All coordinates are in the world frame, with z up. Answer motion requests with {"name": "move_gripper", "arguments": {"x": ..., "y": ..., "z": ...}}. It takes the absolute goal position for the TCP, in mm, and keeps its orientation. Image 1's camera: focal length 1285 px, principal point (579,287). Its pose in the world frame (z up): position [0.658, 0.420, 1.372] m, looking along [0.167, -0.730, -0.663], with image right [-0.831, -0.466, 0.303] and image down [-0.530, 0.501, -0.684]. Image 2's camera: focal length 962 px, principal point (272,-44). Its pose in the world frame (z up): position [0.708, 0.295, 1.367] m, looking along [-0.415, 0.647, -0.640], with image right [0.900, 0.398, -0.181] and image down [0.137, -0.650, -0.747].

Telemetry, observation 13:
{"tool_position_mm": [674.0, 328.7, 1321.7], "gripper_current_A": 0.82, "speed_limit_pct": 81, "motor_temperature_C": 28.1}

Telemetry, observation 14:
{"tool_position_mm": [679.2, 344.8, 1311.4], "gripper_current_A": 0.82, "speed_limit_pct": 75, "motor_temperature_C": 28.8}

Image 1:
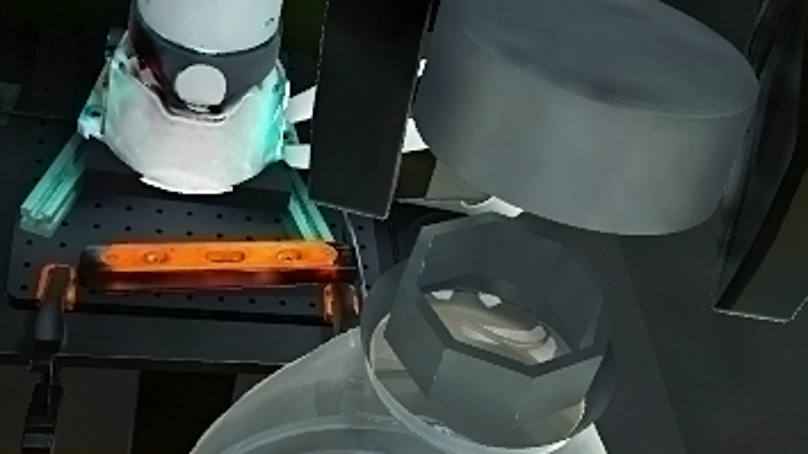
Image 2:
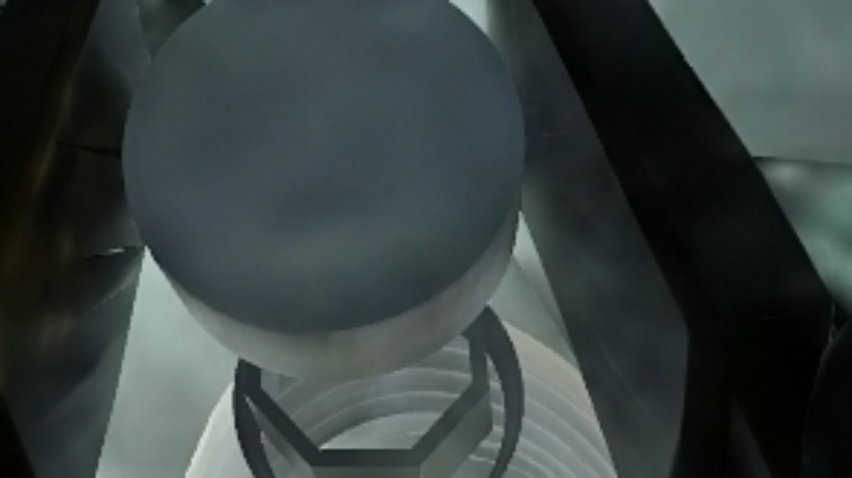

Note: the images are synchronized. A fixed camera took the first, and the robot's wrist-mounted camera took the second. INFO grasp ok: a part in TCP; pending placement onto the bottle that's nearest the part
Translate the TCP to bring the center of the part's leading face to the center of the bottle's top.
{"name": "move_gripper", "arguments": {"x": 679.9, "y": 342.9, "z": 1291.7}}

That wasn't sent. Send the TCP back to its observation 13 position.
{"name": "move_gripper", "arguments": {"x": 674.0, "y": 328.7, "z": 1321.7}}

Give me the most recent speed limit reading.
75%

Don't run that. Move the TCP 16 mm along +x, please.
{"name": "move_gripper", "arguments": {"x": 695.2, "y": 344.8, "z": 1311.4}}
